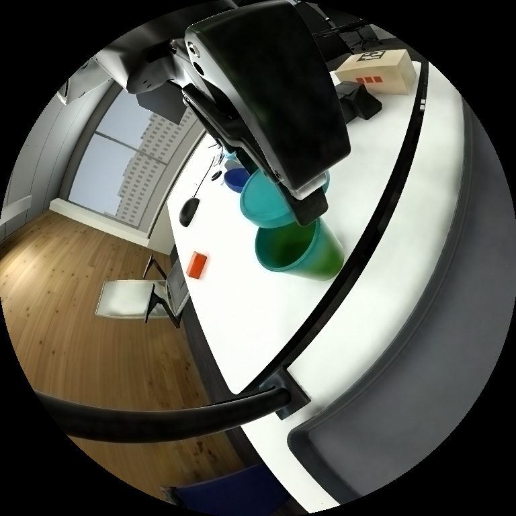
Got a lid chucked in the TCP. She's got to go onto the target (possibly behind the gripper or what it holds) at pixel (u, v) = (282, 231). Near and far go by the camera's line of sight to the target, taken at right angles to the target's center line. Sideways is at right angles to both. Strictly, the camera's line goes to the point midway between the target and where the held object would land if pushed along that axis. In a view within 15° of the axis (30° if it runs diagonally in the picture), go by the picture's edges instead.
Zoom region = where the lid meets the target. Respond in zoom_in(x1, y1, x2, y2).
zoom_in(180, 90, 420, 330)
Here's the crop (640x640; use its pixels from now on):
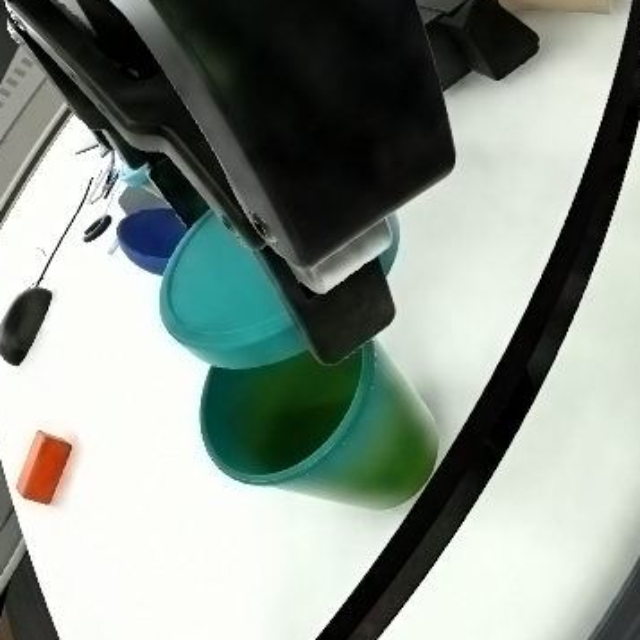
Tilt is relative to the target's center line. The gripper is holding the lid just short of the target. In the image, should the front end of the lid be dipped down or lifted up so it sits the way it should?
up
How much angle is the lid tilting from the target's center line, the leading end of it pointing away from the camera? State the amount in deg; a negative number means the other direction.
1.8
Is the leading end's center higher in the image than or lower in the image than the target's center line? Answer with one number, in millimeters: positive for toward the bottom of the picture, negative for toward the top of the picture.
-28.5
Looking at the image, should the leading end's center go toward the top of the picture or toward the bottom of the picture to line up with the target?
down
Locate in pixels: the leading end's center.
(278, 261)
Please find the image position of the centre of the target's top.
(274, 378)
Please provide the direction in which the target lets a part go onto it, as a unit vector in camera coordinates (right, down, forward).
[0.71, 0.29, 0.64]
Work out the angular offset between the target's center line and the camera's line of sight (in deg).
46.8°
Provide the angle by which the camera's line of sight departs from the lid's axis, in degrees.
54.8°
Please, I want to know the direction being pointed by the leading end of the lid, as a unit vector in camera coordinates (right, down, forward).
[0.58, 0.40, 0.71]
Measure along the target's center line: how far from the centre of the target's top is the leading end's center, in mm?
20.5 mm
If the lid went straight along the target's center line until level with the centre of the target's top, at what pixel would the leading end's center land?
(319, 297)
